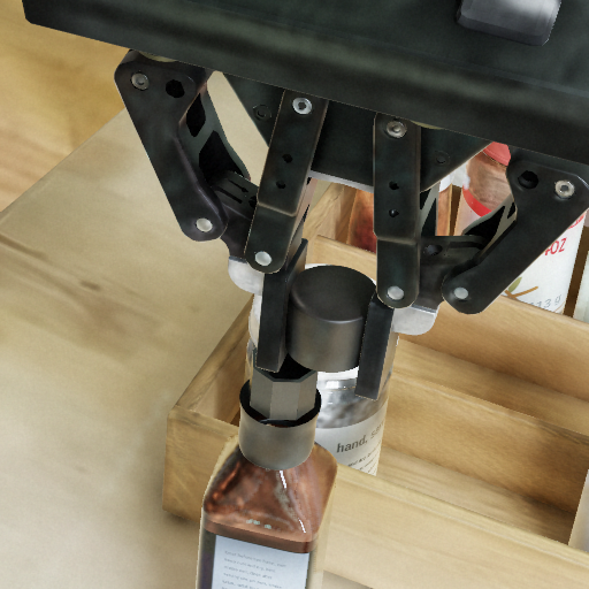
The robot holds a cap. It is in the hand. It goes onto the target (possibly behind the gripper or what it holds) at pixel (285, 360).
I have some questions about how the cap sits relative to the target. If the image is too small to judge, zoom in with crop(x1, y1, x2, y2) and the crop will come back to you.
crop(240, 280, 450, 490)
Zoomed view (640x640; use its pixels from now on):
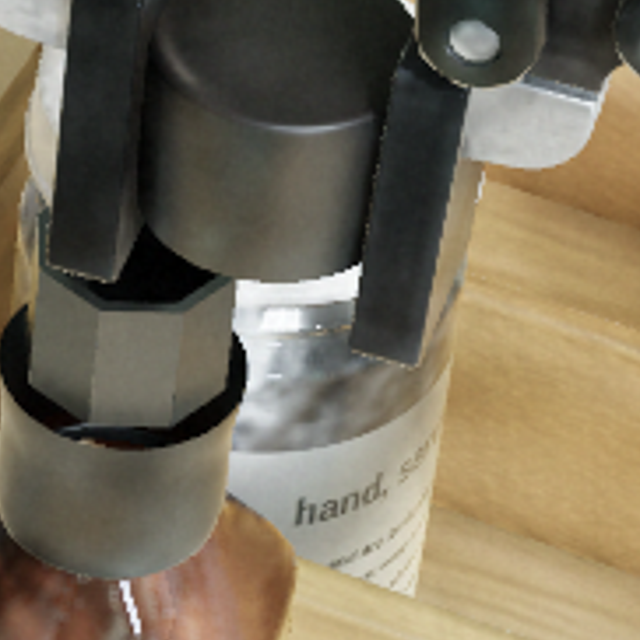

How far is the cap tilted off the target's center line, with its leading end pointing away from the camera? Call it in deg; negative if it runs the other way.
-0.4

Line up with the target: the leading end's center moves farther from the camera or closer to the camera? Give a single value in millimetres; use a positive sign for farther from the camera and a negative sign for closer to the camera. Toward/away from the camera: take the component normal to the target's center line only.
6.4

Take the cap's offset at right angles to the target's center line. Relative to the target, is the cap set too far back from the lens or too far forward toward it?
Too far forward toward the lens, 6.4 mm.
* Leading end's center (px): (266,195)
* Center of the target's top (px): (137,245)
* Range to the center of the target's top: 56.3 cm
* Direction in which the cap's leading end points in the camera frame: [-0.08, 0.77, 0.63]
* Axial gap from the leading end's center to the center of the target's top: 14.2 mm
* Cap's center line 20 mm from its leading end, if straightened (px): (287,40)
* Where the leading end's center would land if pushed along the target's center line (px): (252,301)
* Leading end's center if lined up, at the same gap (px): (149,139)
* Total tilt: 0.5°
